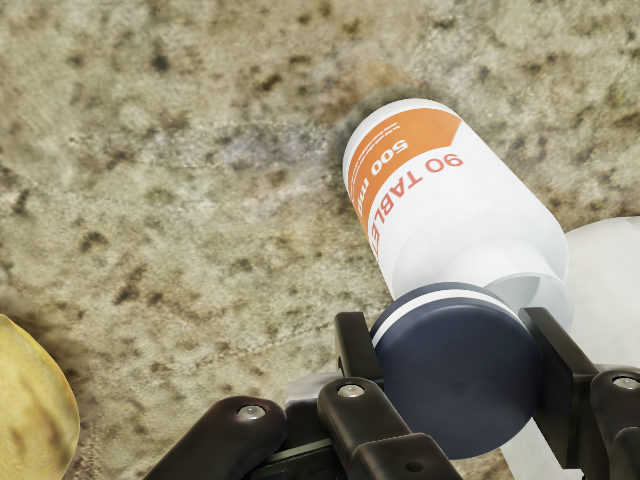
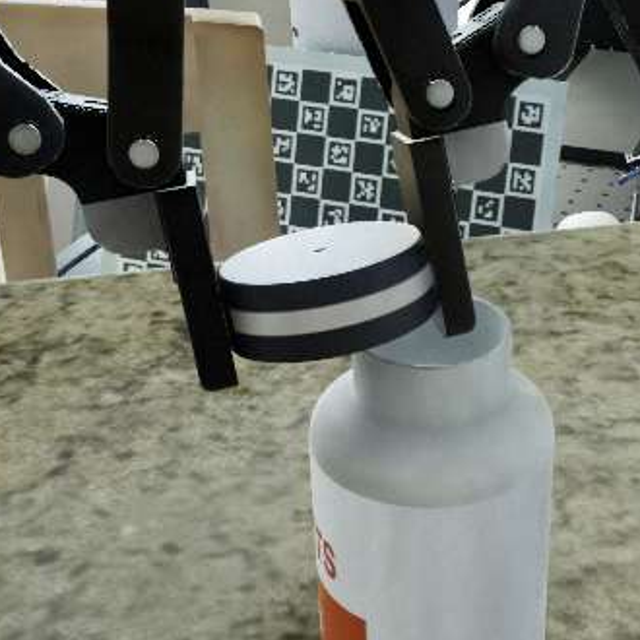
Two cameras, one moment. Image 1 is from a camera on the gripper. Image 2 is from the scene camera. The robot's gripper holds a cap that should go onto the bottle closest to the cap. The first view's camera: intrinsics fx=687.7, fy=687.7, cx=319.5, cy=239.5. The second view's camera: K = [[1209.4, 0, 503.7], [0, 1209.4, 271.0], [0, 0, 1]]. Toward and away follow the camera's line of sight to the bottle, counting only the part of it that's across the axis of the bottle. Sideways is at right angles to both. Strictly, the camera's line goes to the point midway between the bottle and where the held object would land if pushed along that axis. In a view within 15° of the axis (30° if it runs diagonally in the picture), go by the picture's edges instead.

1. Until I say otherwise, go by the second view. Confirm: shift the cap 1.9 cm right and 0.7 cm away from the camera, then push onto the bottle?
No. Tilt the cap's tail end 9° right and 11° toward the camera, pivoting on its leading end. Then make that move, and guide it straight on.
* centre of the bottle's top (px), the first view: (514, 324)
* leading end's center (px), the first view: (444, 357)
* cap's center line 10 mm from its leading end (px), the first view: (453, 377)
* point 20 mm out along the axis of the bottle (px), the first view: (548, 378)
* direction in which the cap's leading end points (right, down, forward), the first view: [-0.03, -0.31, 0.95]
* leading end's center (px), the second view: (334, 323)
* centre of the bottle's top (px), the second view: (431, 327)
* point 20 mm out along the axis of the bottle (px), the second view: (431, 236)
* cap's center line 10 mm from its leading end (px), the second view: (324, 273)
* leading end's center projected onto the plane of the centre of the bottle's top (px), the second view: (336, 348)
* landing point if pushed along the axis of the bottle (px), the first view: (437, 342)
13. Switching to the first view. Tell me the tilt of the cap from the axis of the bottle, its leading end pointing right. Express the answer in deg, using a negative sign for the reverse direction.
0
